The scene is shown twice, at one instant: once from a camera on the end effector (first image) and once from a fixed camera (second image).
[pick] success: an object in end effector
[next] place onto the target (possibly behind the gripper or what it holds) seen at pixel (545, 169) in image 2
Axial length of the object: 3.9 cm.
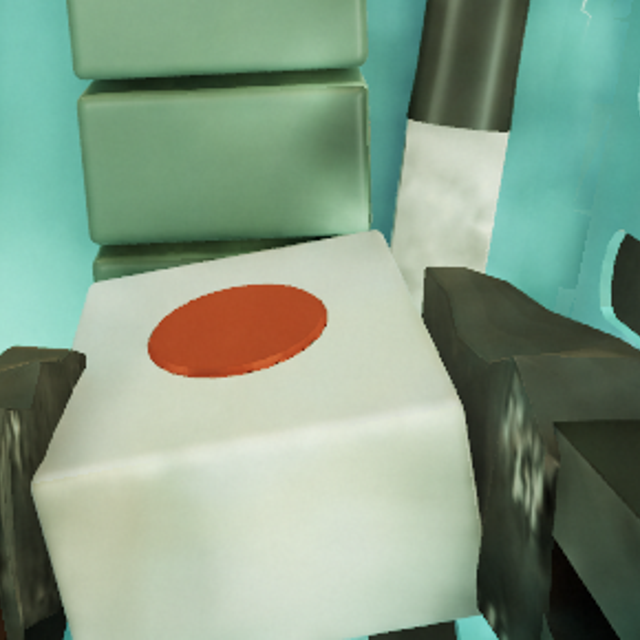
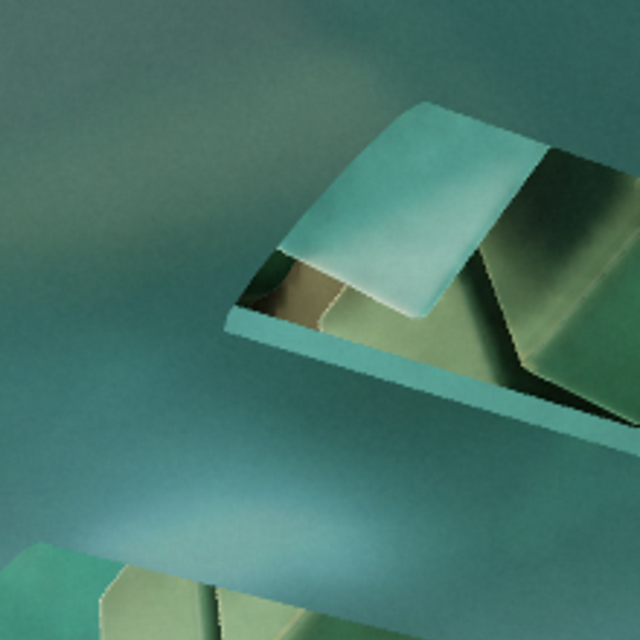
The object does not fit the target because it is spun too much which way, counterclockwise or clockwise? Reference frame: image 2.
counterclockwise

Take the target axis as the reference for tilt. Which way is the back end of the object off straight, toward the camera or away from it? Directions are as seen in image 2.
Away from the camera, by 3°.

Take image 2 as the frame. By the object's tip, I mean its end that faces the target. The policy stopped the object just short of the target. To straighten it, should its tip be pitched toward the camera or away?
Its tip should be pitched away from the camera.

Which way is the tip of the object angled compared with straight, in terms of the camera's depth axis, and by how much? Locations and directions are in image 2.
Toward the camera, 3°

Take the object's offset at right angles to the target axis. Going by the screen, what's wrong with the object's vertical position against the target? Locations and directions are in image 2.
It's low

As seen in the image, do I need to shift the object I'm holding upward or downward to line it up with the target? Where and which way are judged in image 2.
upward

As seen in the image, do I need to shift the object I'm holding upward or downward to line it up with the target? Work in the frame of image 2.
upward

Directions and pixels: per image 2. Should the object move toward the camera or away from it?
toward

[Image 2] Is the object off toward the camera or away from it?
away

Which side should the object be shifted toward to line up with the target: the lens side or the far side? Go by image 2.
the lens side
